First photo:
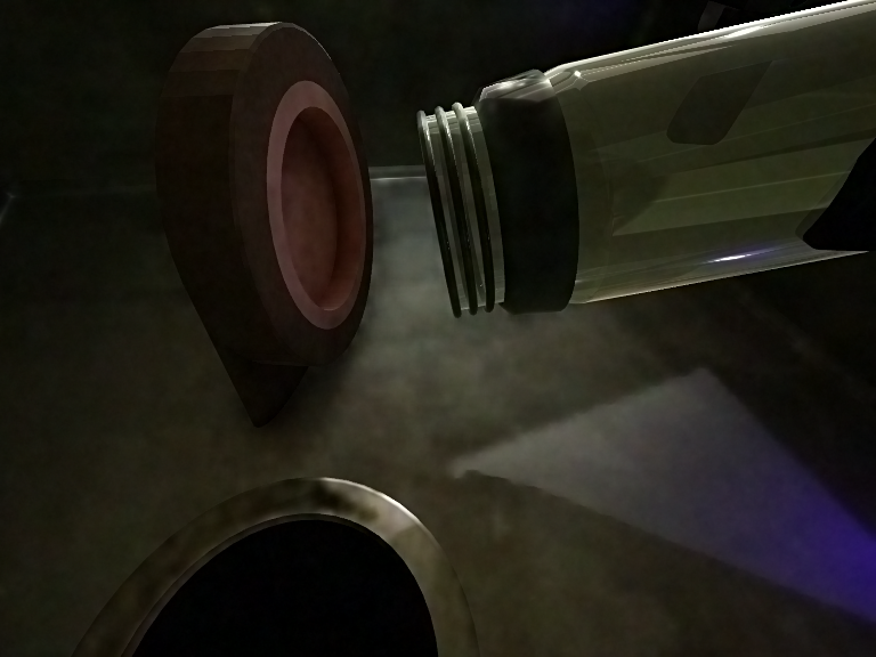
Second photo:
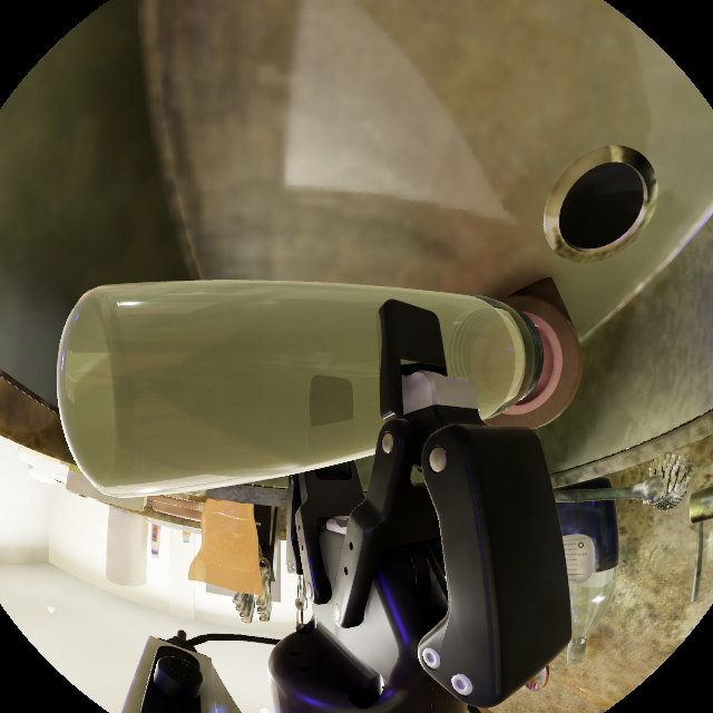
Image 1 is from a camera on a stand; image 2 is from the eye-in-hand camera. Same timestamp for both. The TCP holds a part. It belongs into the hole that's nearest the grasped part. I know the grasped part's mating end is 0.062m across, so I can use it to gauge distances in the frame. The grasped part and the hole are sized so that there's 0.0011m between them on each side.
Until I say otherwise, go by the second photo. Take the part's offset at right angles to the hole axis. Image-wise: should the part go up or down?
Down
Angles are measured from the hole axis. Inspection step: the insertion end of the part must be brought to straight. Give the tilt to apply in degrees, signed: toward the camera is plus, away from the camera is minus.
-5°
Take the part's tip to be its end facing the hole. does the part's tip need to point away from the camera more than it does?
yes
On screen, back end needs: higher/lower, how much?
Higher, 12°
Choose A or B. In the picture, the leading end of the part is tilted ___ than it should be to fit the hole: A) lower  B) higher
B
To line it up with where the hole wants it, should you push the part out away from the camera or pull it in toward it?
Push out
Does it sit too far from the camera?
No.
